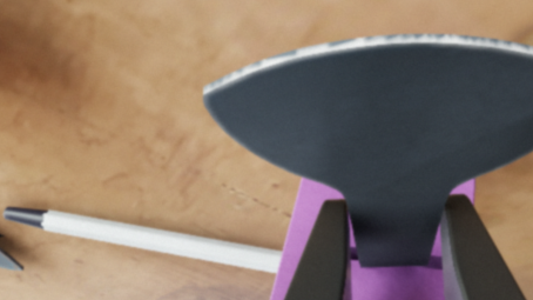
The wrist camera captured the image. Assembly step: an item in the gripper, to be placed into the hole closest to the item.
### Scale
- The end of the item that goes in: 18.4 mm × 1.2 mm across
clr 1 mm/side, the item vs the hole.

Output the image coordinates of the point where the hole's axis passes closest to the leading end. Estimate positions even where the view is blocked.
(395, 257)
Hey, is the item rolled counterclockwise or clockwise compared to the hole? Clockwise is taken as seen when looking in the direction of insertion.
counterclockwise
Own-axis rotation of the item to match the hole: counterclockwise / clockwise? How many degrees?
9° clockwise
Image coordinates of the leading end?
(393, 264)
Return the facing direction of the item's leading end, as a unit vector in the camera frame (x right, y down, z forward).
[0.05, 0.46, 0.89]
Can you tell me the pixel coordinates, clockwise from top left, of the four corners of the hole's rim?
(348, 246), (446, 257), (445, 270), (346, 259)
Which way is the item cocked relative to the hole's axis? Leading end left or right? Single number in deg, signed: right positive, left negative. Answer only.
-1
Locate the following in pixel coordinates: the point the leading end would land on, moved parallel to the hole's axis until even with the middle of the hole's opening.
(393, 264)
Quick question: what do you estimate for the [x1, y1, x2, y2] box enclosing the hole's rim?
[346, 246, 446, 270]
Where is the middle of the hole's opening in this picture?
(395, 258)
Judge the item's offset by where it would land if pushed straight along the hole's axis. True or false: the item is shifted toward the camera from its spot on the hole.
True
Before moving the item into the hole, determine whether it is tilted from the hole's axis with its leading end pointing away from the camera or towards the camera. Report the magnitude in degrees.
12° away
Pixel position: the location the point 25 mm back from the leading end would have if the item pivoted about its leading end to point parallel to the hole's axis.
(393, 188)
